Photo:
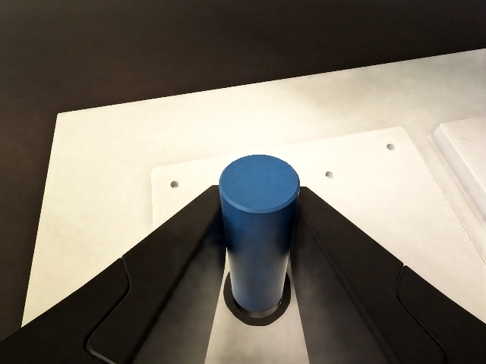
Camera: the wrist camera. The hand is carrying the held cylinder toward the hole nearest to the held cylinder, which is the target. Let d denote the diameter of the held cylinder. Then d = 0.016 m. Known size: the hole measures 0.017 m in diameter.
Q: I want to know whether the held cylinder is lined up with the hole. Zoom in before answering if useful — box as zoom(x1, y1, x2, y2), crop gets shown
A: zoom(140, 154, 350, 364)
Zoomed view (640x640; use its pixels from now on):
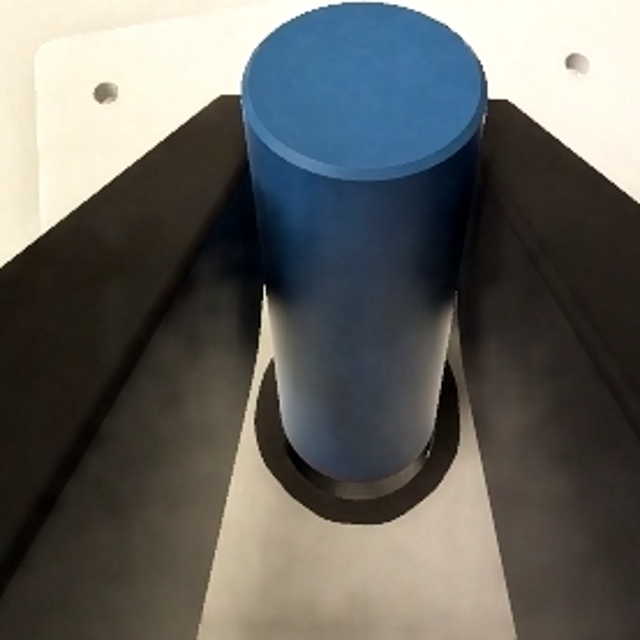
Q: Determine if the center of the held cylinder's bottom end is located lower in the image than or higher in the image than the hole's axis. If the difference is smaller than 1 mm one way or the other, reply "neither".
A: neither
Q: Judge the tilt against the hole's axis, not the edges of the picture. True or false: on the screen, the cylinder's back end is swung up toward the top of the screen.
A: True
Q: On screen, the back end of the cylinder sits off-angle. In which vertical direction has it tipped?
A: Up
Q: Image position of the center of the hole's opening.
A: [357, 412]
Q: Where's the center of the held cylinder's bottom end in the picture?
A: [357, 405]
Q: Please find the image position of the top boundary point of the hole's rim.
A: [355, 331]
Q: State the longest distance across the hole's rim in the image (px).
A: 169
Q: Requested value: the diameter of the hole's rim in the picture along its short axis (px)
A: 159
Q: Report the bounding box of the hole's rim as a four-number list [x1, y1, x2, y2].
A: [278, 332, 437, 499]
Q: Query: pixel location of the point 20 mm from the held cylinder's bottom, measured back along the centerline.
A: [359, 307]
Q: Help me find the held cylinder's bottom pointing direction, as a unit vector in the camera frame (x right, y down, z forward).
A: [0.03, 0.69, 0.72]
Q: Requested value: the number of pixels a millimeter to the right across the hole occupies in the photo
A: 9.3
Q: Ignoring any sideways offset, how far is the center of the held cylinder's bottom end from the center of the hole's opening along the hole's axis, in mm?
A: Can't tell exactly from nearly end-on: probably 0 to 11 mm. A look from the side would settle it.
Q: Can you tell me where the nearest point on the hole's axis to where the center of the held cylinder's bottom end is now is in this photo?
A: [357, 407]
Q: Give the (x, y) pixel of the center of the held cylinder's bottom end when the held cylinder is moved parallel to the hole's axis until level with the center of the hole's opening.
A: [357, 410]
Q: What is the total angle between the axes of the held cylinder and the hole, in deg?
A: 14.0
